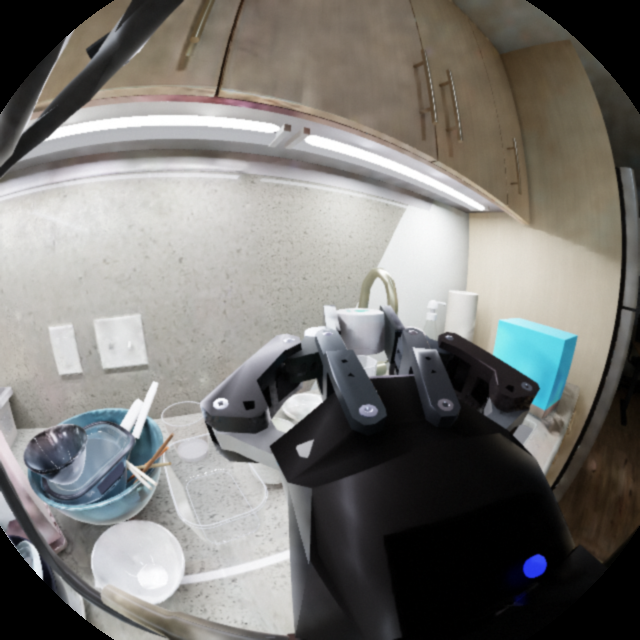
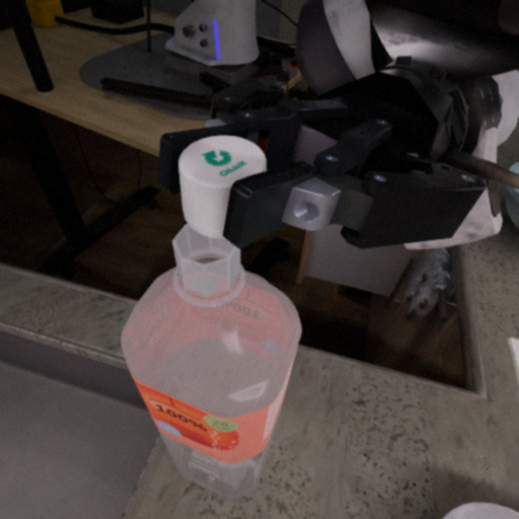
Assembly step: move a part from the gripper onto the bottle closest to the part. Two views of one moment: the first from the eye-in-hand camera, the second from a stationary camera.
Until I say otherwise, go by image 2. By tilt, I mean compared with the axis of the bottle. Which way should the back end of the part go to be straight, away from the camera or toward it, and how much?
Away from the camera, 3 degrees.
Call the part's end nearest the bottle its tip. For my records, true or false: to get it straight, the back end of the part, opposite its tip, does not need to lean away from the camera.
False
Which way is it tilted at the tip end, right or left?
right
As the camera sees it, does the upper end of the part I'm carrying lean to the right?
No
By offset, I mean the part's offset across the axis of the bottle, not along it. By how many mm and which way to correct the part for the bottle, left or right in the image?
8.3 mm left
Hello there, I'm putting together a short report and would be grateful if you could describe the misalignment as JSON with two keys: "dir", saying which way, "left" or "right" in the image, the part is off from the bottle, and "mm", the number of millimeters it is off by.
{"dir": "right", "mm": 8.3}
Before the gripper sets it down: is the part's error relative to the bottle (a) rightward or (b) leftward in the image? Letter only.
a
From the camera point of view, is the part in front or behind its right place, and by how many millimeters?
Behind, 4.6 mm
